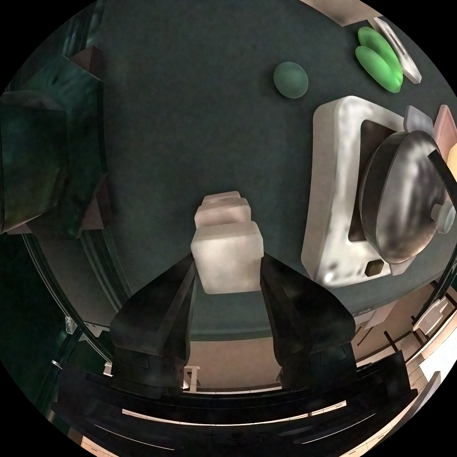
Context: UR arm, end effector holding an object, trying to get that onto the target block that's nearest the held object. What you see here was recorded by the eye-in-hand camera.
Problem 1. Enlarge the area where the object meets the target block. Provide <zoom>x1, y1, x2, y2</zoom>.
<zoom>170, 150, 300, 280</zoom>
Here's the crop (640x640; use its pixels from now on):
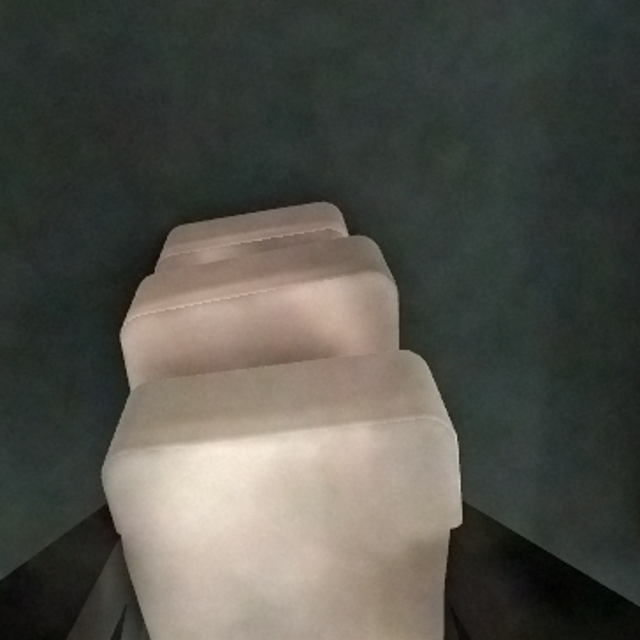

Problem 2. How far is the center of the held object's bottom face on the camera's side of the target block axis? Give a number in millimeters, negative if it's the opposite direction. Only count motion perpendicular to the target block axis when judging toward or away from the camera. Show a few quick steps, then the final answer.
Leading end at (294, 497), target block at (270, 414)
Gap along the axis ≈ 15.2 mm
Pushed straight on, it lands at (291, 445)
Its miss has a component of 31.5 px away from the camera
Scale that way ≈ 5.84 px/mm
Offset = 31.5 / 5.84 = 5.4 mm
Answer: -5.4

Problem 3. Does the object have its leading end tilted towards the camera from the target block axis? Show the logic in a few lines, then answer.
If it were straight, the object would be seen about 32° from end-on
It's seen about 30° from end-on
Its tail end leans 32 - 30 = 2° towards the camera, so its leading end points away from the camera
Answer: No

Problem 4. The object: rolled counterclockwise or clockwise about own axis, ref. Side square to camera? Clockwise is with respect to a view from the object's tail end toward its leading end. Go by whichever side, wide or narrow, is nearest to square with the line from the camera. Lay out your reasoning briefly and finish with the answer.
Across its leading end, its midline runs from (154, 515) to (437, 477)
Square to the camera, that would run from (151, 502) to (437, 490)
So it's rolled about 6° counterclockwise
Answer: Counterclockwise

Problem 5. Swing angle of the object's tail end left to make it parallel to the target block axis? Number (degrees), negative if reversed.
-1

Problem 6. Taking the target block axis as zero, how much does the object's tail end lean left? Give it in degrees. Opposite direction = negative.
1

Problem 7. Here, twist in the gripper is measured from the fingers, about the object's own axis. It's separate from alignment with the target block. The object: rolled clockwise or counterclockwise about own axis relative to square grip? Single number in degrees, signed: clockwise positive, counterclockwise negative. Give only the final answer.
-7

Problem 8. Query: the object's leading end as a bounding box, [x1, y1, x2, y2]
[122, 340, 446, 627]

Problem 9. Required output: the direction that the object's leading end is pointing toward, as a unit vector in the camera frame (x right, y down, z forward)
[-0.01, -0.39, 0.92]

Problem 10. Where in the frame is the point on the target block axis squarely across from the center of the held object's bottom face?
(271, 464)

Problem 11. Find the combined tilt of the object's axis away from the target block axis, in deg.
2°
